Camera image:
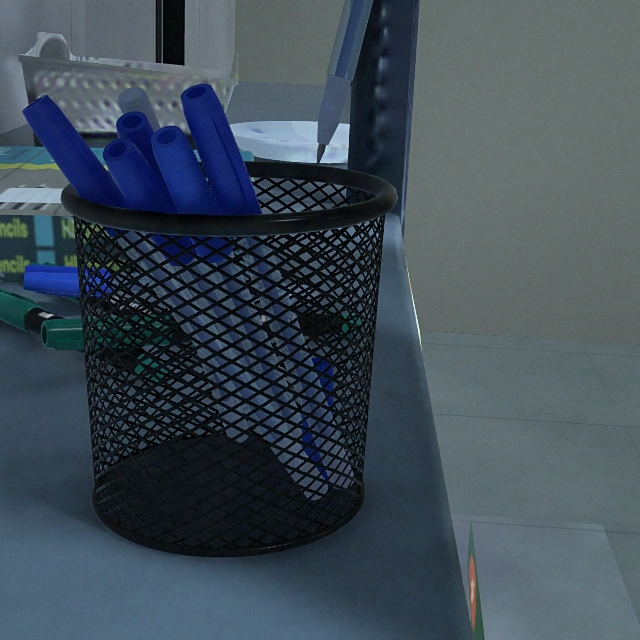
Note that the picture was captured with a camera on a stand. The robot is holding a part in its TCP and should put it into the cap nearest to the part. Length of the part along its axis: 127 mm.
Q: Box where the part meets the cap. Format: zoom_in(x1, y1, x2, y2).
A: zoom_in(110, 10, 490, 390)
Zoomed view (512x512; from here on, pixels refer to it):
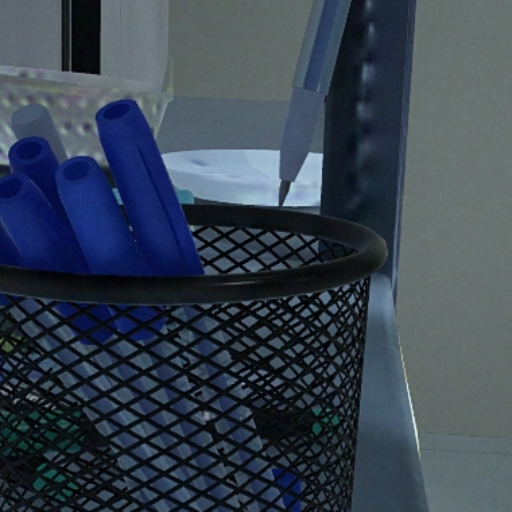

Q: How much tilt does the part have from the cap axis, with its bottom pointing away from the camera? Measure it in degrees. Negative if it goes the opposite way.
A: -7

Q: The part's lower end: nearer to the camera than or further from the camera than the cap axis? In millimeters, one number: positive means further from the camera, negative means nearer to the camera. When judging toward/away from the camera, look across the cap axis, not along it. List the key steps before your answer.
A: Bottom at (279, 208), cap at (279, 474)
Gap along the axis ≈ 58.8 mm
Pushed straight in, it lands at (276, 474)
Its miss has a component of 0.3 px nearer to the camera
Scale that way ≈ 1.46 px/mm
Offset = 0.3 / 1.46 = 0.2 mm
So: -0.2

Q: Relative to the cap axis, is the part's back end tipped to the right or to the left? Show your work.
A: Bottom at (279, 208)
30 mm back along its center line: (315, 66)
If it were straight, that would be at (280, 62)
The difference has a component of 34.7 px to the right
At about 4.87 px/mm, that's 34.7 / 4.87 = 7.1 mm
Its back end leans asin(7.1 / 30) = 14° that way, so its bottom points to the left
So: right

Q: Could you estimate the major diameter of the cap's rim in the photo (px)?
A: 34

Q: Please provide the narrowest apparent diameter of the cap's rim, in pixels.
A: 11

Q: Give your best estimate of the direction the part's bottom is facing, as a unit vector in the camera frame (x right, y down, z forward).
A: [-0.25, 0.96, 0.16]

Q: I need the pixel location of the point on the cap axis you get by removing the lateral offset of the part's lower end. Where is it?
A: (282, 208)
